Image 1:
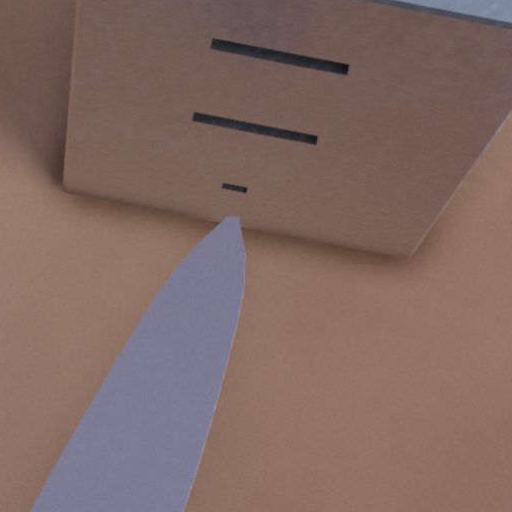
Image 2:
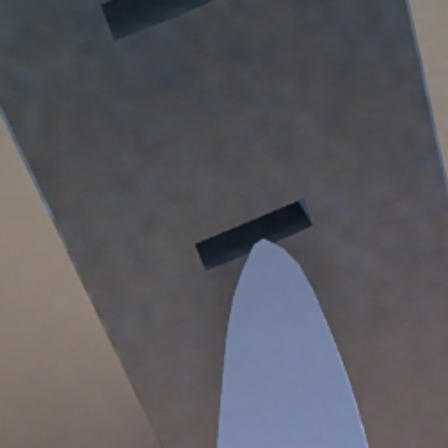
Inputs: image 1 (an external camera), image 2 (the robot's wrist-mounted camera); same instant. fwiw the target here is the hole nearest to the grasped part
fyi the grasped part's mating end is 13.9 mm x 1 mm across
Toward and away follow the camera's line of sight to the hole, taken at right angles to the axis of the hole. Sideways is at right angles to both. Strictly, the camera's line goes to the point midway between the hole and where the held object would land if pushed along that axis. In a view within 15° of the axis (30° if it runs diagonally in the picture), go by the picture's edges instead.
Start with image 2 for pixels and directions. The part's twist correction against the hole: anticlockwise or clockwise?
The twist correction is clockwise.
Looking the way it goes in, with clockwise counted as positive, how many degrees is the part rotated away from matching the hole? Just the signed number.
-9
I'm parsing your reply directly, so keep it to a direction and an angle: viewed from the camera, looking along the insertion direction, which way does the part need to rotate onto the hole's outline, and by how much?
clockwise 9°
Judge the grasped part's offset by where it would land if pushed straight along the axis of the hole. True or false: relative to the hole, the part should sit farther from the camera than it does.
True
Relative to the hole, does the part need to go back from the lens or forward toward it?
Back from the lens, 10.0 mm.
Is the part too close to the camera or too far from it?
Too close
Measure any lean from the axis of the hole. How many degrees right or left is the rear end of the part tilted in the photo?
12° left.
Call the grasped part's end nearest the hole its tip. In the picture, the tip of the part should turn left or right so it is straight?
left
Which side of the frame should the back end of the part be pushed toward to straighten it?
Right
